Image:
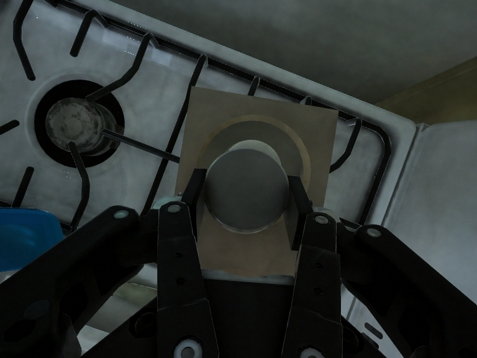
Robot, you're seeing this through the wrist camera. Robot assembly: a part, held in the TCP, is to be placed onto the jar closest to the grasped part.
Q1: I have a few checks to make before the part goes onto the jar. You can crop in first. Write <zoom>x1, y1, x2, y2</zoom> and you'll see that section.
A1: <zoom>160, 80, 350, 270</zoom>
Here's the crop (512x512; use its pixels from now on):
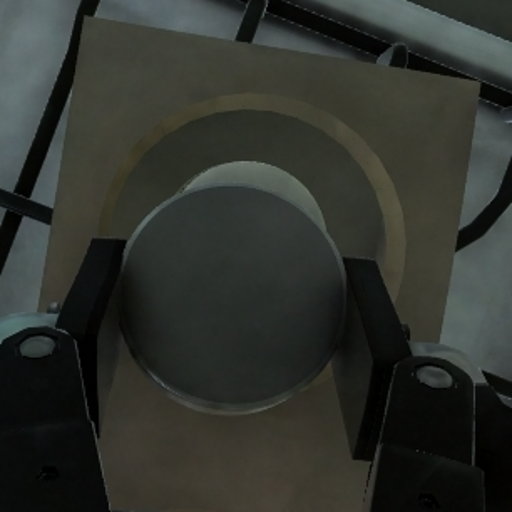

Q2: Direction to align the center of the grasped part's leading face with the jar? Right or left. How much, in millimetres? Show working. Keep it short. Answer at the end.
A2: Leading end at [228, 305], jar at [246, 243]
Gap along the axis ≈ 22.6 mm
Pushed straight on, it lands at [221, 298]
Its miss has a component of 25.6 px left
Scale that way ≈ 4.18 px/mm
Offset = 25.6 / 4.18 = 6.1 mm
Answer: right, 6.1 mm

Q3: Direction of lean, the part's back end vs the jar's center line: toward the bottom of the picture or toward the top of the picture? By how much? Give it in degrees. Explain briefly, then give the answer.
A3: Leading end at [228, 305]
10 mm back along its center line: [231, 294]
If it were straight, that would be at [231, 309]
The difference has a component of 14.9 px toward the top of the picture
At about 5.19 px/mm, that's 14.9 / 5.19 = 2.9 mm
Its back end leans asin(2.9 / 10) = 17° that way, so its leading end points toward the bottom of the picture
Answer: up, 17°

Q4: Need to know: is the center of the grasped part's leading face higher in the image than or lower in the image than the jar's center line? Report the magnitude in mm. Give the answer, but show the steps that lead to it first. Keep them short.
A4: Leading end at [228, 305], jar at [246, 243]
Gap along the axis ≈ 22.6 mm
Pushed straight on, it lands at [221, 298]
Its miss has a component of 54.9 px toward the bottom of the picture
Scale that way ≈ 4.2 px/mm
Offset = 54.9 / 4.2 = 13.1 mm
Answer: lower, 13.1 mm

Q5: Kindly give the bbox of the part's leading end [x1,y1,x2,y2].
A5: [119, 203, 334, 415]

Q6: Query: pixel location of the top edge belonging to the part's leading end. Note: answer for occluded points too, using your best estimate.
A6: [225, 203]

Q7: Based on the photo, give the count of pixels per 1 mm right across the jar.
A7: 4.2

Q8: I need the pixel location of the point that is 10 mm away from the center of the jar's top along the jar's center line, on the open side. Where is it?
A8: [251, 243]

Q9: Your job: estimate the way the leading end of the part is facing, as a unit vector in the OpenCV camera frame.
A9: [-0.05, 0.27, 0.96]
